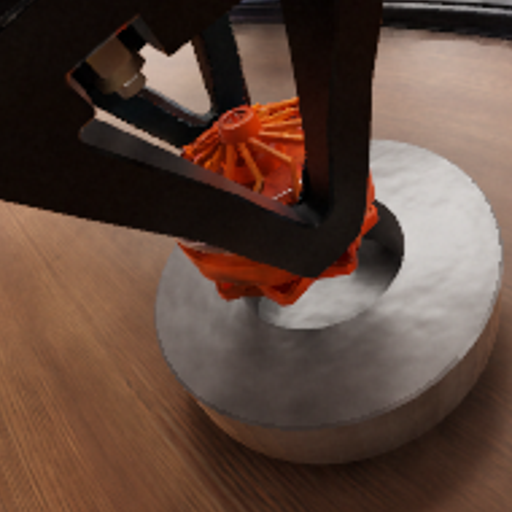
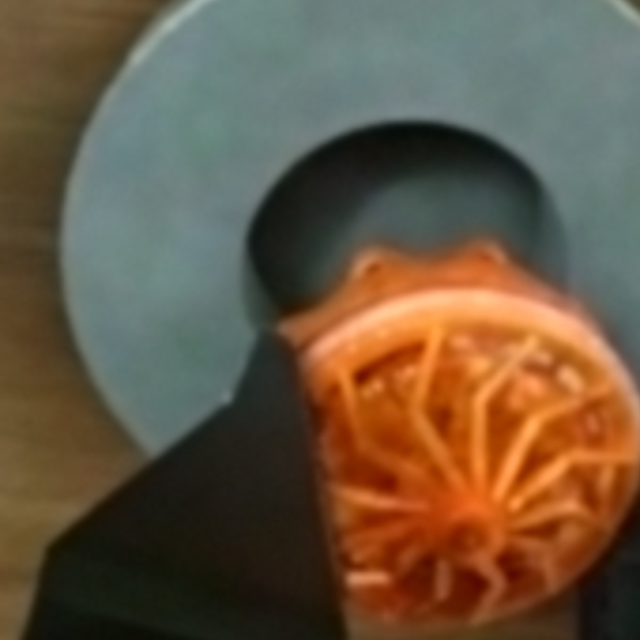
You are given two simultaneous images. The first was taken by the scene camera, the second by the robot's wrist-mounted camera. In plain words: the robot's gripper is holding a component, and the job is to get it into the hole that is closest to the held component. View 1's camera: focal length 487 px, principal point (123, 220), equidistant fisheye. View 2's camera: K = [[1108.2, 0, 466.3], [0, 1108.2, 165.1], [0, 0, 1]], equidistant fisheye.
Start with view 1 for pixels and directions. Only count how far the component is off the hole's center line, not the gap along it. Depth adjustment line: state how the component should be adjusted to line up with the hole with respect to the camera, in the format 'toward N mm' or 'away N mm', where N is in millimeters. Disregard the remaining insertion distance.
away 7 mm

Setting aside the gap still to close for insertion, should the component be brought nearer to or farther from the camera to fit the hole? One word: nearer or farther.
farther
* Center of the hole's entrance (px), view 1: (317, 253)
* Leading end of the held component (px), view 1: (284, 231)
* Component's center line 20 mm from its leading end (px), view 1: (260, 173)
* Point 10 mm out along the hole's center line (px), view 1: (308, 230)
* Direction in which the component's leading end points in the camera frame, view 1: [0.48, 0.71, 0.52]
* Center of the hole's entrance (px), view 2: (406, 279)
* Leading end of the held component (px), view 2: (432, 391)
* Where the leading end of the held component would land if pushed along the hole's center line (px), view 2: (418, 329)
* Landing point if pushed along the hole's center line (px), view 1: (304, 277)
